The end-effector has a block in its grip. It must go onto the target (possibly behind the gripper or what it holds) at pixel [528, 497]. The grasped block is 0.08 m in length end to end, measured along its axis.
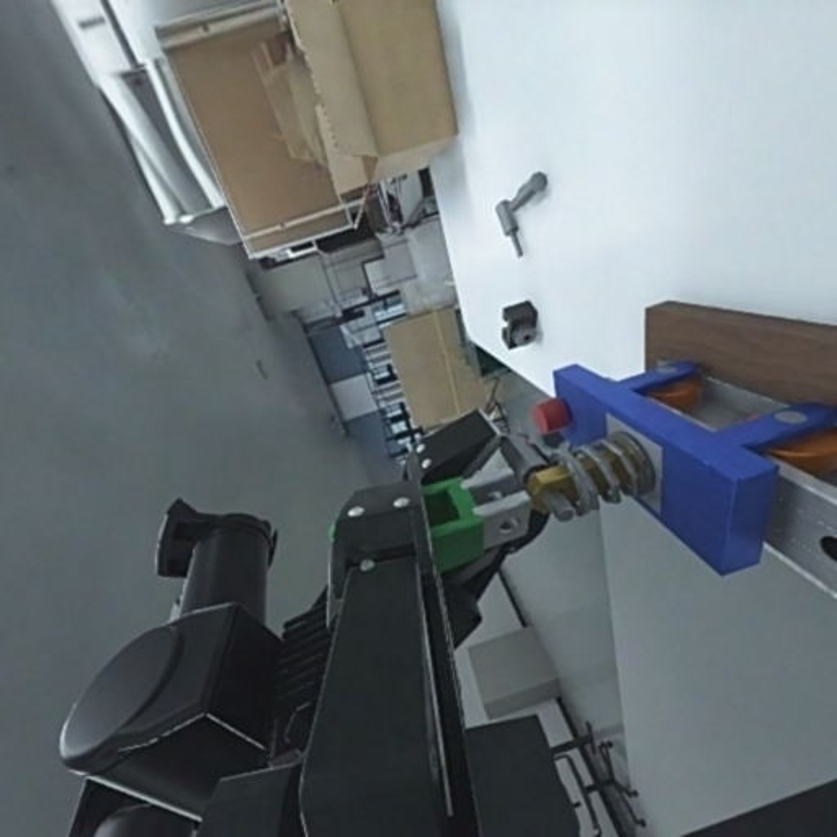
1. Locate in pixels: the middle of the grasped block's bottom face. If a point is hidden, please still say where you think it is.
(518, 499)
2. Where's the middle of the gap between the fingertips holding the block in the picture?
(397, 526)
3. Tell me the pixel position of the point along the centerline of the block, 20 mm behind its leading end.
(475, 514)
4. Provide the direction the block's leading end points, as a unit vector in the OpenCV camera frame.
[0.95, -0.28, 0.14]
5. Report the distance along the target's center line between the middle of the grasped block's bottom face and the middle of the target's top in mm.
5 mm
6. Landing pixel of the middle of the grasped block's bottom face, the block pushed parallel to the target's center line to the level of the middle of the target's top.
(529, 496)
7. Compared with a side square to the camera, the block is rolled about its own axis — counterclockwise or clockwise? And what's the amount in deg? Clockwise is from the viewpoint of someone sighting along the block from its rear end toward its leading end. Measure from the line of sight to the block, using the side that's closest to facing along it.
31 degrees counterclockwise
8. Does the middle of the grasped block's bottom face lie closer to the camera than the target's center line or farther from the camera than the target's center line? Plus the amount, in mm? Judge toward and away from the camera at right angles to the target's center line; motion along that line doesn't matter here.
Can't tell exactly from this view: somewhere between 8 mm closer and 5 mm farther. A closer look or another angle would help.
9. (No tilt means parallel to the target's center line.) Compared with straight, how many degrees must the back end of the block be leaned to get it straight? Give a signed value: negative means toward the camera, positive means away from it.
+7°
